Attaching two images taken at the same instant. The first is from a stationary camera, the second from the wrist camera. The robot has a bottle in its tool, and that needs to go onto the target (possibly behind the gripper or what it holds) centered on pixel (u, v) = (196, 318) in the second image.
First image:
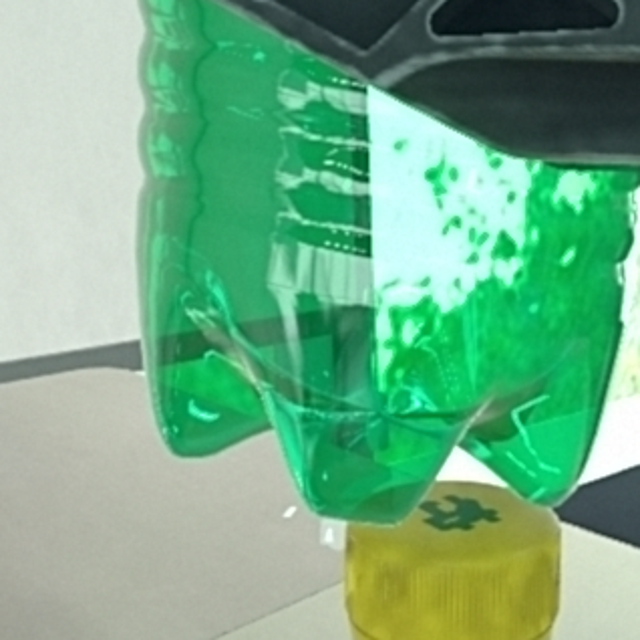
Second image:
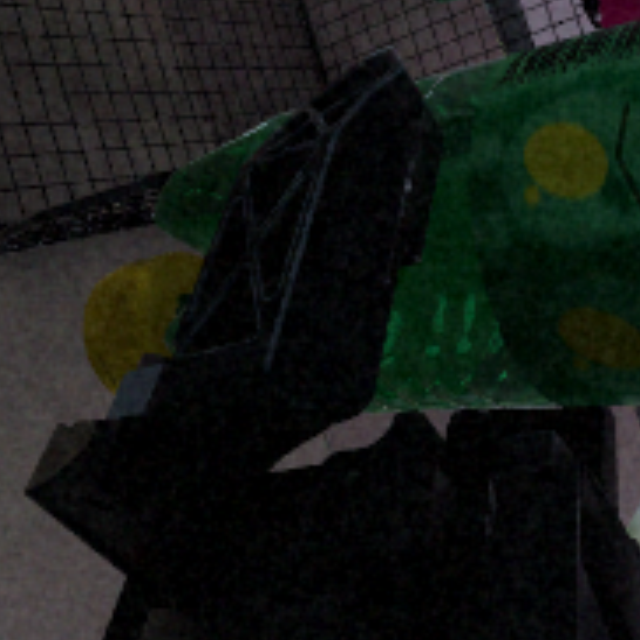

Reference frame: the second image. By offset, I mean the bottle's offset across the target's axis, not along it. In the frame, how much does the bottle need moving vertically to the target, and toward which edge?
6.6 mm, toward the bottom edge

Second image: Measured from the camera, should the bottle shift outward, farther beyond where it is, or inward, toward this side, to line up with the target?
Inward

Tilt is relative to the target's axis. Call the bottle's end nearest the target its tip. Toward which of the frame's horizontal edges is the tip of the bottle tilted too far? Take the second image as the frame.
Toward the top edge

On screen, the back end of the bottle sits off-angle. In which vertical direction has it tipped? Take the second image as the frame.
Down

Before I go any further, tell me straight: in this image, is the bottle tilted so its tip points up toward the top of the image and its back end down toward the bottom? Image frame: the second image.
Yes

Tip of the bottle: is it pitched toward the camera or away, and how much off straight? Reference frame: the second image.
Away, 2°

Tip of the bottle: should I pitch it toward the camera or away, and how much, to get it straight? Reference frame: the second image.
Toward, 2°
